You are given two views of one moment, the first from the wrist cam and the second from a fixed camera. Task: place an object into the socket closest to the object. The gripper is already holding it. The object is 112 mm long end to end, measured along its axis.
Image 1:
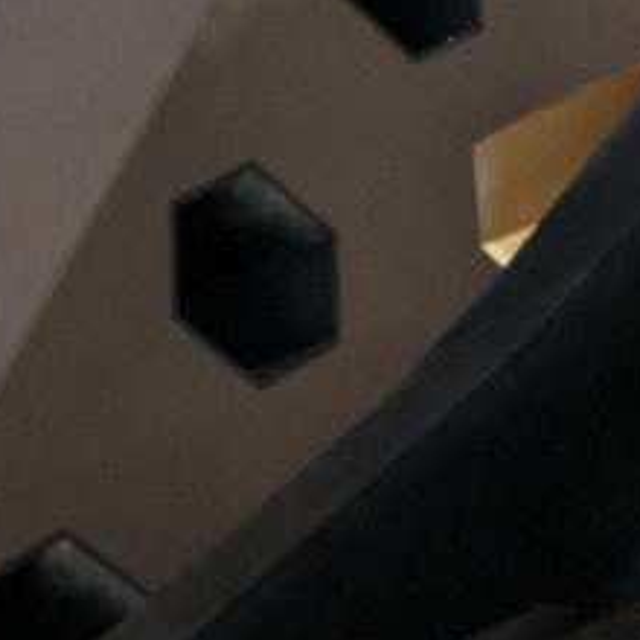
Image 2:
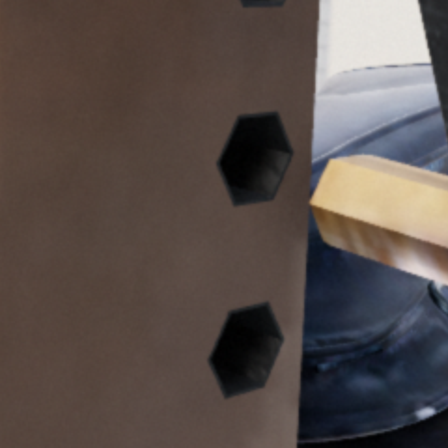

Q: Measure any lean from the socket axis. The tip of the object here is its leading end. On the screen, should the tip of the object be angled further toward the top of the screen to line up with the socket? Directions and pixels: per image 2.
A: No

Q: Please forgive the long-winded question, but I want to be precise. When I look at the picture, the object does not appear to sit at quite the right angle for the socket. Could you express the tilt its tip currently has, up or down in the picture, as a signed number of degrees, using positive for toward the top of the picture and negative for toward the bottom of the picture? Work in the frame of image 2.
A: +2°

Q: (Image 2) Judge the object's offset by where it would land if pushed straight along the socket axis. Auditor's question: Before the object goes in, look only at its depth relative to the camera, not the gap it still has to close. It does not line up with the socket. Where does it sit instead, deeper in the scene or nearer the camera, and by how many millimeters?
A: Nearer the camera, 3.4 mm

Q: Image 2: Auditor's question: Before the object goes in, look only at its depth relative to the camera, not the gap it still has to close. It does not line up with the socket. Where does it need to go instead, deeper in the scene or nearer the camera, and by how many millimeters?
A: Deeper in the scene, 3.4 mm

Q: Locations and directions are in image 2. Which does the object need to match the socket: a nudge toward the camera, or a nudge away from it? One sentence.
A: It needs a nudge away from the camera.

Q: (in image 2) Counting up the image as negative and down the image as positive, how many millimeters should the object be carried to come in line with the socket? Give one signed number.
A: -2.0 mm
